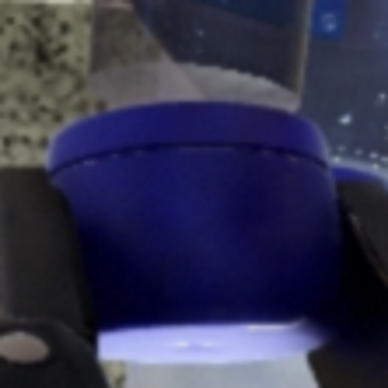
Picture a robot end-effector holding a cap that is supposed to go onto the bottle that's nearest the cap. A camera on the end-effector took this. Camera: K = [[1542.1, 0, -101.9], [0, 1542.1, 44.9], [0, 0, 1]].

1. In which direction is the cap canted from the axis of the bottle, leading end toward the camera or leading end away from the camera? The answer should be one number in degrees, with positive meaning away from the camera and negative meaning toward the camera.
1
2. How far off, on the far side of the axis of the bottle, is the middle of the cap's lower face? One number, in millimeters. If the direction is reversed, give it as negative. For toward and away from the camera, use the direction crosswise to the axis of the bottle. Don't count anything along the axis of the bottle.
-1.5
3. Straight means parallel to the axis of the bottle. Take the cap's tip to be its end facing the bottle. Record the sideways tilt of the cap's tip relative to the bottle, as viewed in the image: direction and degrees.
Left, 8°
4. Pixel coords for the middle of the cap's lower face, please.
[183, 139]
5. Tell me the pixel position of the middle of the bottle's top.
[191, 96]
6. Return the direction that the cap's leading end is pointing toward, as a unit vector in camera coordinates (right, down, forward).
[0.01, -0.94, 0.33]
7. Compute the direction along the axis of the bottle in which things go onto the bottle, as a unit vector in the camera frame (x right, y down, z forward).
[0.15, -0.95, 0.29]
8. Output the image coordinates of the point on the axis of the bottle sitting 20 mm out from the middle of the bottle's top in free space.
[173, 278]
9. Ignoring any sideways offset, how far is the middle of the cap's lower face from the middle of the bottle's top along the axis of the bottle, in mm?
5.3 mm
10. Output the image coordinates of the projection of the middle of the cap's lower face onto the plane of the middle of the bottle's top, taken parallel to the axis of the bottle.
[188, 92]
